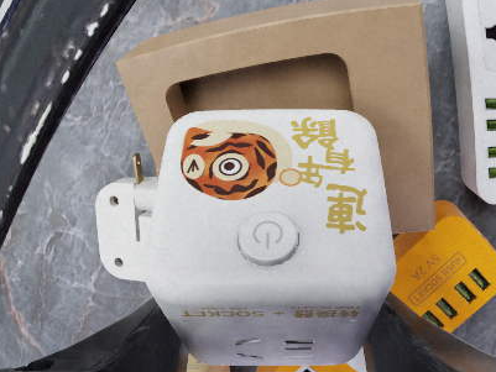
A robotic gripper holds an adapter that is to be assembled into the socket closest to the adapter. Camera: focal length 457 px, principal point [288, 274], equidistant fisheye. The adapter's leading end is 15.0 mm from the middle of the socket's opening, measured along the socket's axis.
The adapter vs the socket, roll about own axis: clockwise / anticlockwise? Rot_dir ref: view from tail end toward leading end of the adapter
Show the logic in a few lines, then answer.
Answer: Across its leading end, its midline runs from [198, 169] to [348, 168]
Matched to the socket, that would run from [203, 180] to [348, 157]
So it's rolled about 13° clockwise
Final answer: Clockwise
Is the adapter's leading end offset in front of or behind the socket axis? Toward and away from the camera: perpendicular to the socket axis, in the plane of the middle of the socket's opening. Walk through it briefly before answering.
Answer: Leading end at [273, 168], socket at [269, 148]
Gap along the axis ≈ 15.0 mm
Pushed straight in, it lands at [278, 146]
Its miss has a component of 3.8 px toward the viewer
Scale that way ≈ 2.48 px/mm
Offset = 3.8 / 2.48 = 1.5 mm
Final answer: In front
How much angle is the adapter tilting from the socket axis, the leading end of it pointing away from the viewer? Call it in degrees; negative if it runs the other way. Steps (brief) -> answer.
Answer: Leading end at [273, 168]
50 mm back along its center line: [271, 313]
If it were straight, that would be at [250, 275]
The difference has a component of 41.4 px away from the viewer
At about 2.69 px/mm, that's 41.4 / 2.69 = 15.4 mm
Its tail end leans asin(15.4 / 50) = 18° that way, so its leading end points toward the viewer
Final answer: -18
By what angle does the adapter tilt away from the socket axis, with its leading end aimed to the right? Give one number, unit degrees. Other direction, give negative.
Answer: -9
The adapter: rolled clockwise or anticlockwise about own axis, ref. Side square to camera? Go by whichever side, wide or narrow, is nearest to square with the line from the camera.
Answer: Anticlockwise
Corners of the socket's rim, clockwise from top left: [160, 86], [344, 50], [368, 209], [213, 228]
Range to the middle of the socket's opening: 16.2 cm
